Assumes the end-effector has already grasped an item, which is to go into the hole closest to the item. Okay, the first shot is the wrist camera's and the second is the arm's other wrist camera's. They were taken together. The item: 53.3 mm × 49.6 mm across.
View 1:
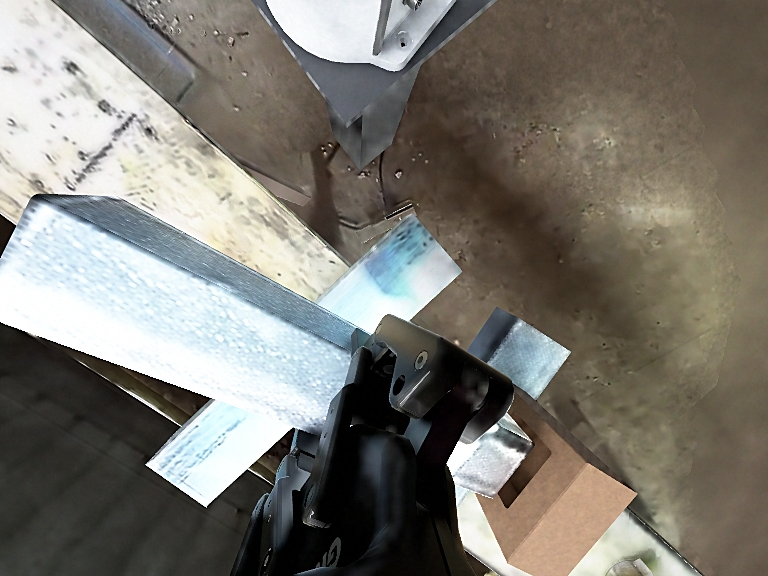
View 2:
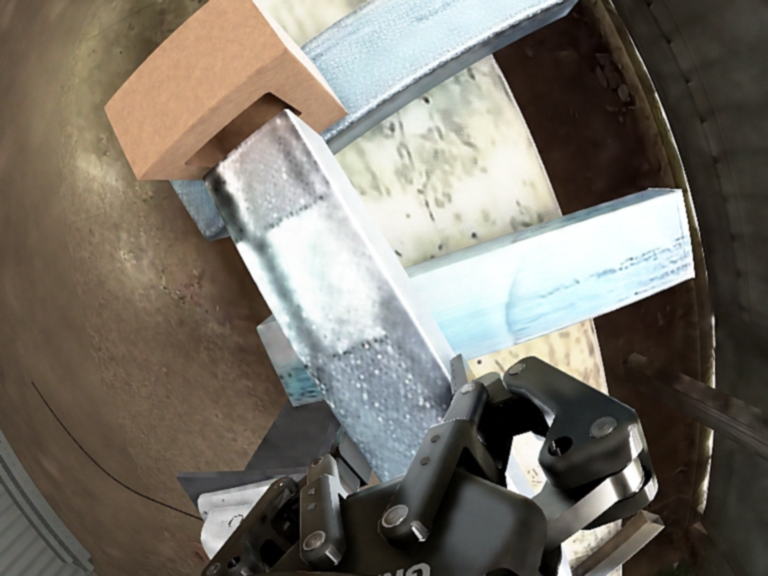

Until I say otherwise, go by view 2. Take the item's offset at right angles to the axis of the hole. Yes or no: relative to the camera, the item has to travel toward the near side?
Yes

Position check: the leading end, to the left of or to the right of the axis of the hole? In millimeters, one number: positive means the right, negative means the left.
3.0

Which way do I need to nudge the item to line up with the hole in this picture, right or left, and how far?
Left, 3.0 mm

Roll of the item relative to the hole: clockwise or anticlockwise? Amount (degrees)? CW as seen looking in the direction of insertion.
clockwise, 1°

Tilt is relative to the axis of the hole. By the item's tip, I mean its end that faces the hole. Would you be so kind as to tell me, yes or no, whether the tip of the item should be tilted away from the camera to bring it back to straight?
No

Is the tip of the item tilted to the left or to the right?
The tip is tilted to the right.

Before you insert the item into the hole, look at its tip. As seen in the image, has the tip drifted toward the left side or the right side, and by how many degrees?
The right side, 3 degrees
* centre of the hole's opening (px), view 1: [510, 455]
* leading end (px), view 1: [493, 445]
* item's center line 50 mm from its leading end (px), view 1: [448, 425]
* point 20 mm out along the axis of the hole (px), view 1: [491, 444]
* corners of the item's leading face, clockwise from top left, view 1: [494, 399], [536, 444], [491, 500], [459, 446]
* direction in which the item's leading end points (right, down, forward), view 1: [0.80, 0.50, 0.35]
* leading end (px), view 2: [265, 155]
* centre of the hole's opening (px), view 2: [246, 135]
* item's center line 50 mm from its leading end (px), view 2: [311, 235]
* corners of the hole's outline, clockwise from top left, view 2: [182, 164], [268, 91], [302, 113], [231, 169]
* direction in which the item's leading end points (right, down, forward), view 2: [-0.52, -0.86, 0.02]
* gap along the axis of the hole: 14.5 mm
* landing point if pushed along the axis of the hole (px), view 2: [252, 134]
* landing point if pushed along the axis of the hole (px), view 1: [506, 453]
